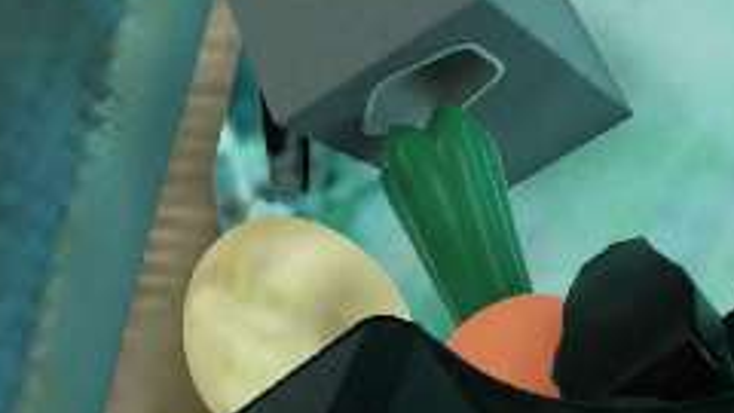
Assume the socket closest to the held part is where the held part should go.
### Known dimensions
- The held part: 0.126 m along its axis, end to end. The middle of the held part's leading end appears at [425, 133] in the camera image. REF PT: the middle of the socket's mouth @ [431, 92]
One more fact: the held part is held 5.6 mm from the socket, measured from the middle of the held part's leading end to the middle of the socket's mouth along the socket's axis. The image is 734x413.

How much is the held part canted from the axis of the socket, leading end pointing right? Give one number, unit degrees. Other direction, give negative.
0
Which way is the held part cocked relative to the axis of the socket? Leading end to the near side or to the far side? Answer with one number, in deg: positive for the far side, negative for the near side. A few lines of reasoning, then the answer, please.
If it were straight, the held part would be seen about 67° from end-on
It's seen about 57° from end-on
Its rear end leans 67 - 57 = 10° to the near side, so its leading end points to the far side
So: 10
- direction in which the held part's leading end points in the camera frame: [-0.33, -0.67, 0.67]
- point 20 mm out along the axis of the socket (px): [486, 210]
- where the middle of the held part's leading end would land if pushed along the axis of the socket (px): [410, 101]
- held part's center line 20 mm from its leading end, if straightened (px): [480, 256]
